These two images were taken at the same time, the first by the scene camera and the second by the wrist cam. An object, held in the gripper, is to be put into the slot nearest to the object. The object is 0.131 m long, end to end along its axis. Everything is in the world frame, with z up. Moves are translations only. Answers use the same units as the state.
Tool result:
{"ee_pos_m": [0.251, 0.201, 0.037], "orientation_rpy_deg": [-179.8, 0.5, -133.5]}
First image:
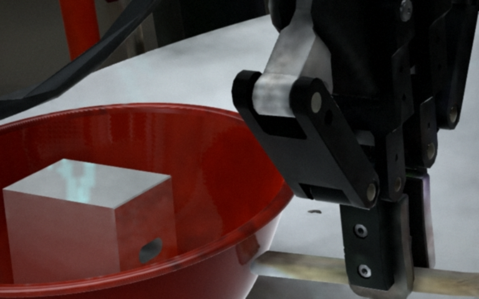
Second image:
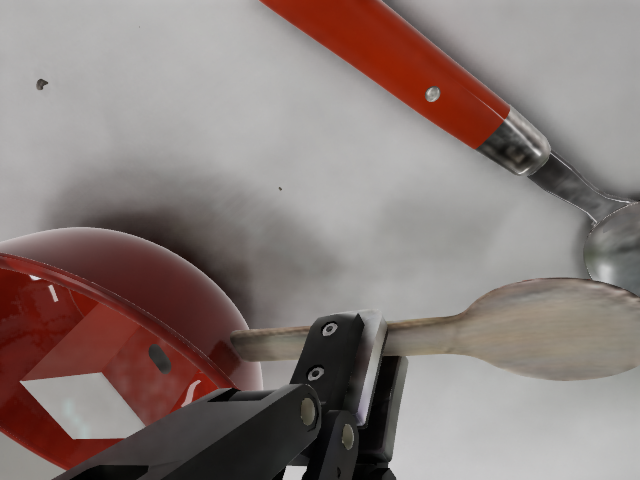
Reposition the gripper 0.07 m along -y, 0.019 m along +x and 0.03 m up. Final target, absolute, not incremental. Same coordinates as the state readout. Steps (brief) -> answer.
Now at [0.251, 0.201, 0.037]
Move by [0.019, -0.070, 0.030]
x: 0.251 + 0.019 = 0.270
y: 0.201 - 0.070 = 0.131
z: 0.037 + 0.030 = 0.067
So: [0.270, 0.131, 0.067]
